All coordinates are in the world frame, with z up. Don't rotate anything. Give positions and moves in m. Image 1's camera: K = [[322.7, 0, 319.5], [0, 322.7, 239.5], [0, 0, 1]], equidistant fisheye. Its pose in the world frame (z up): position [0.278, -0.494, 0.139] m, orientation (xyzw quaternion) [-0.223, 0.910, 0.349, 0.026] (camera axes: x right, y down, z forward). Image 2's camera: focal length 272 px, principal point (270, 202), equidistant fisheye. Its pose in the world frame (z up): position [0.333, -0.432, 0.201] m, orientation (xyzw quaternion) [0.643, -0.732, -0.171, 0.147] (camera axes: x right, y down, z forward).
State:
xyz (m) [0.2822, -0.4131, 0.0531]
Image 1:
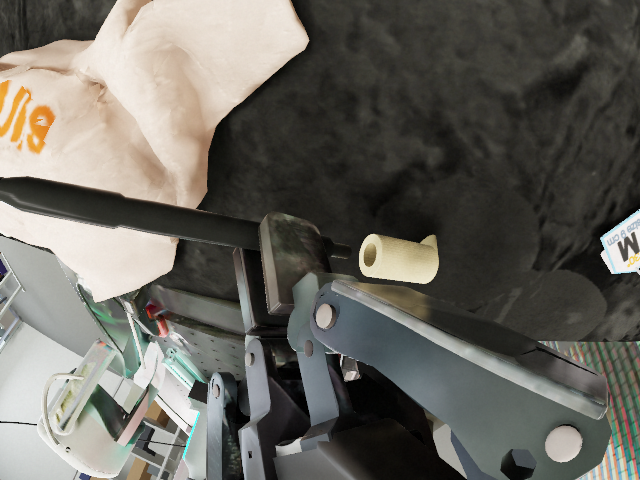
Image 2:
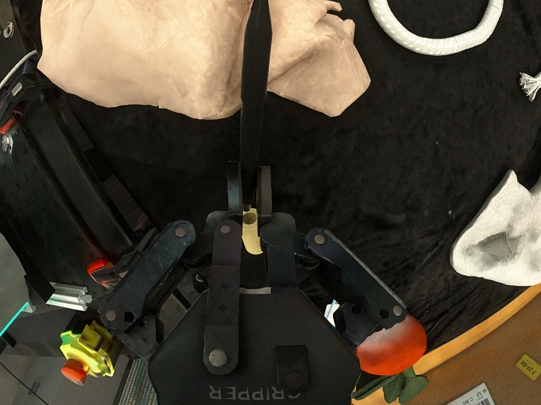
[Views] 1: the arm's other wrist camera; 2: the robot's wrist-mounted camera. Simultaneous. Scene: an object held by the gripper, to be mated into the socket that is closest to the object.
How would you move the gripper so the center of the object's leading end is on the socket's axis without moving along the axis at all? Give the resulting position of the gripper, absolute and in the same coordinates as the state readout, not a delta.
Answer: [0.2824, -0.4131, 0.0526]
